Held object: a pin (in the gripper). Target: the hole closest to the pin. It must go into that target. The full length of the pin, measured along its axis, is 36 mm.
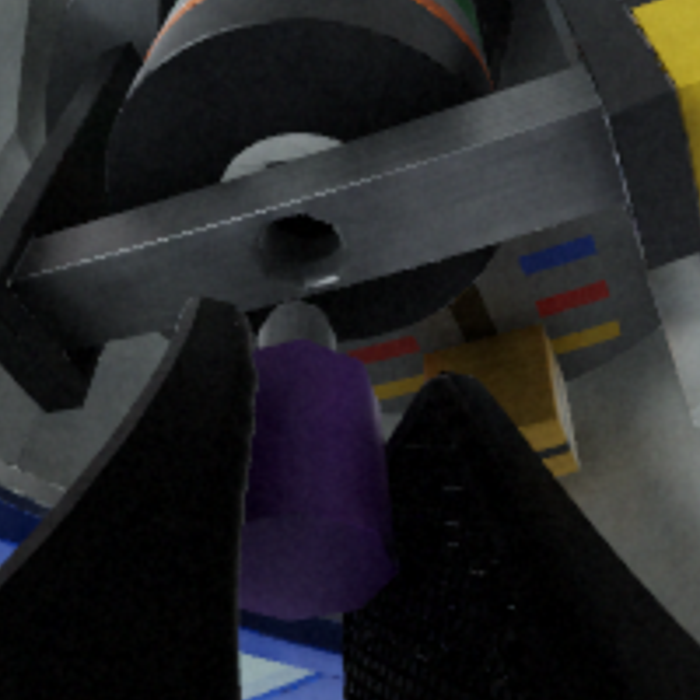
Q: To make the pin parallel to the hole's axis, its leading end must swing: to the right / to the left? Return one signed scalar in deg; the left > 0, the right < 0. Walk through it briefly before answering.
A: Leading end at (297, 319)
30 mm back along its center line: (295, 519)
If it were straight, that would be at (268, 545)
The difference has a component of 22.7 px to the right
At about 11.15 px/mm, that's 22.7 / 11.15 = 2.0 mm
Its tail end leans asin(2.0 / 30) = 4° that way, so its leading end points to the left
Answer: -4
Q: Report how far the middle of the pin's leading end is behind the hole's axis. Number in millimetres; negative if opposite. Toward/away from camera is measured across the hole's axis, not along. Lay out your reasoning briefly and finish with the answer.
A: Leading end at (297, 319), hole at (301, 252)
Gap along the axis ≈ 3.8 mm
Pushed straight in, it lands at (300, 296)
Its miss has a component of 43.6 px away from the viewer
Scale that way ≈ 6.04 px/mm
Offset = 43.6 / 6.04 = 7.2 mm
Answer: +7.2
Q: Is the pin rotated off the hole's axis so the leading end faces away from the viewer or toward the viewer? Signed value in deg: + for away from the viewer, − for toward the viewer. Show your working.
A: Leading end at (297, 319)
30 mm back along its center line: (295, 519)
If it were straight, that would be at (268, 545)
The difference has a component of 24.9 px toward the viewer
At about 4.91 px/mm, that's 24.9 / 4.91 = 5.1 mm
Its tail end leans asin(5.1 / 30) = 10° that way, so its leading end points away from the viewer
Answer: +10
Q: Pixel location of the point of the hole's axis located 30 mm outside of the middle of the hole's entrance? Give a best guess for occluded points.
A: (271, 472)
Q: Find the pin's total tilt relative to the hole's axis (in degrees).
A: 10°
